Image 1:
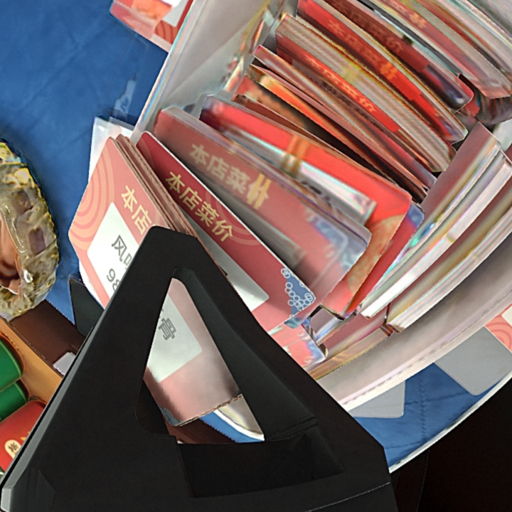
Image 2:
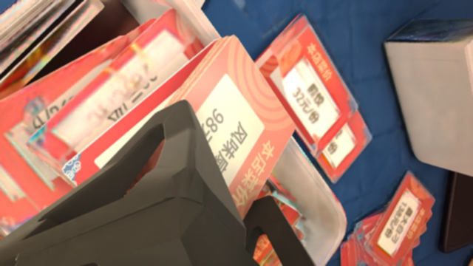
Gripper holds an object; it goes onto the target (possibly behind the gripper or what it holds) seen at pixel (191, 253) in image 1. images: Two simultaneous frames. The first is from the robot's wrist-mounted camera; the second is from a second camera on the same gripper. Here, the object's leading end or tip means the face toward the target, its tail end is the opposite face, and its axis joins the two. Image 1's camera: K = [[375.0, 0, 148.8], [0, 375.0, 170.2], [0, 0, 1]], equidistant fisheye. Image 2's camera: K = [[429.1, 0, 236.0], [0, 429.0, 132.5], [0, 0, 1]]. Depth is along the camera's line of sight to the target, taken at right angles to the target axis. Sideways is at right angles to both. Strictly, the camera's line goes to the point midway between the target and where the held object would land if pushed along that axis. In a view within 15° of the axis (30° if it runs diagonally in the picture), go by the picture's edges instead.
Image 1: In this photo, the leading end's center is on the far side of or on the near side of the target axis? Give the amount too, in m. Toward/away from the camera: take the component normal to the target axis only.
0.0012 m to the near side
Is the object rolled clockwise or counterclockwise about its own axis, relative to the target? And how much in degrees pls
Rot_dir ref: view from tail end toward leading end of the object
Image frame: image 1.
3° counterclockwise
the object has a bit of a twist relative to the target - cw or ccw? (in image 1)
ccw
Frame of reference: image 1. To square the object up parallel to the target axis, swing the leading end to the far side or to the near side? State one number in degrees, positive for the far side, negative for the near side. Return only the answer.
+2
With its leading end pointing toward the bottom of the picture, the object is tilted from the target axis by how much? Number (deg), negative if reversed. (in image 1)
+18
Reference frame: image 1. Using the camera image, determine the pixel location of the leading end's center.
(158, 284)
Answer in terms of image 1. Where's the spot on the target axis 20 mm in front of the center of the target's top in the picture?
(162, 278)
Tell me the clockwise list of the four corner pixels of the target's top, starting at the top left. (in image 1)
(144, 126), (319, 299), (229, 356), (94, 215)
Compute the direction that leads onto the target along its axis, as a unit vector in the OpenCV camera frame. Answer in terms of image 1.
[0.59, -0.28, 0.75]
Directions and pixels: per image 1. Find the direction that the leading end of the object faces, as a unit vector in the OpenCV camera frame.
[0.79, -0.07, 0.62]
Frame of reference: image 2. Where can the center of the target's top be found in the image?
(179, 143)
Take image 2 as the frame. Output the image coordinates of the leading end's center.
(204, 160)
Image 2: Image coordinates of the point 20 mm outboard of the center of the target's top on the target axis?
(199, 154)
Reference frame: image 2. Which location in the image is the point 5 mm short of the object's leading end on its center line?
(212, 160)
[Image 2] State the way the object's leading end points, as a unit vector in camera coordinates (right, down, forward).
[-0.70, 0.02, 0.71]
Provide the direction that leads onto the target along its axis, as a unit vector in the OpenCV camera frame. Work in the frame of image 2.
[-0.52, -0.21, 0.83]
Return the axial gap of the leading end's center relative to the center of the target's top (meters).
0.0241
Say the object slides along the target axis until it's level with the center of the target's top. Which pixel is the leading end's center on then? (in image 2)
(180, 146)
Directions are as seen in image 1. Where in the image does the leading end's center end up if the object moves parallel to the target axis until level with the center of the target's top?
(193, 253)
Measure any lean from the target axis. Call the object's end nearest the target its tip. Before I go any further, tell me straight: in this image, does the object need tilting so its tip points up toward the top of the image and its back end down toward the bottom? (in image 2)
Yes
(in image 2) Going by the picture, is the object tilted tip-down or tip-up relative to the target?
tip-down
